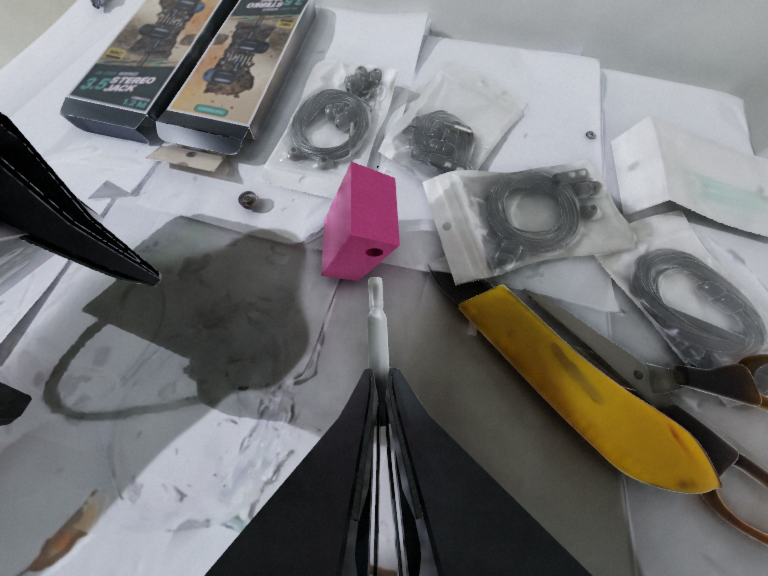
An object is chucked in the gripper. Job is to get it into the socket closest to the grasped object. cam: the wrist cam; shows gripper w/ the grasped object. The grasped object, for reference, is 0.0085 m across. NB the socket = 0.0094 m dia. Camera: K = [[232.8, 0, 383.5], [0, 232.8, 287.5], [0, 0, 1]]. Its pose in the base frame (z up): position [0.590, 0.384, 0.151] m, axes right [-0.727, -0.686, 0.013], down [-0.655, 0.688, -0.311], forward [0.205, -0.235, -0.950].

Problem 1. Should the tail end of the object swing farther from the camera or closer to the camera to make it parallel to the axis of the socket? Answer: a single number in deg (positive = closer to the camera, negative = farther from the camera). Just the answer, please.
4
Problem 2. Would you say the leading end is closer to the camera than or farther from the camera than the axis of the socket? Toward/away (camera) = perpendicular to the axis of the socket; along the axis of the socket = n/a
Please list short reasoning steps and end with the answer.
Leading end at x=375, y=278, socket at x=374, y=252
Gap along the axis ≈ 17.8 mm
Pushed straight in, it lands at x=374, y=243
Its miss has a component of 8.9 px closer to the camera
Scale that way ≈ 0.95 px/mm
Offset = 8.9 / 0.95 = 9.4 mm
So: Closer
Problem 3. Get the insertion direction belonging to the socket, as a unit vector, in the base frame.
[0.71, -0.70, 0.00]
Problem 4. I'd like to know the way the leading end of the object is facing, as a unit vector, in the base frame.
[0.72, -0.69, 0.06]
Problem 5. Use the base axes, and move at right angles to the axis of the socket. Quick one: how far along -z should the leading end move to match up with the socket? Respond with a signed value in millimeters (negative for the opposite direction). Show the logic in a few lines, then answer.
Move right ≈ 0.0 mm, along [-0.70, -0.71, -0.01]
Move farther from the camera ≈ 9.4 mm, along [0.01, 0.01, -1.00]
z: 0.0 × -0.01 + 9.4 × -1.0 = -9.4 mm
So: 9.4
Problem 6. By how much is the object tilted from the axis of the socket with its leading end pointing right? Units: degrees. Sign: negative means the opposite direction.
-1
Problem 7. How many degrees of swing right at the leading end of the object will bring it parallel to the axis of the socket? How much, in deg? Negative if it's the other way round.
1
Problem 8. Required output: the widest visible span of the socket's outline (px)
18 px
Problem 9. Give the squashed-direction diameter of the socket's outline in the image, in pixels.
8 px
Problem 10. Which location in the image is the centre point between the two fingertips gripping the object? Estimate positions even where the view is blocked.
x=380, y=382
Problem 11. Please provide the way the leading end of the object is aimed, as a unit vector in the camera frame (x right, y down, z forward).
[-0.05, -0.97, 0.25]
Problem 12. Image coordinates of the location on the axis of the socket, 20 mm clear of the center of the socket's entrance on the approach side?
x=375, y=289
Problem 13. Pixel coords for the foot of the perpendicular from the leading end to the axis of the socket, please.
x=375, y=285
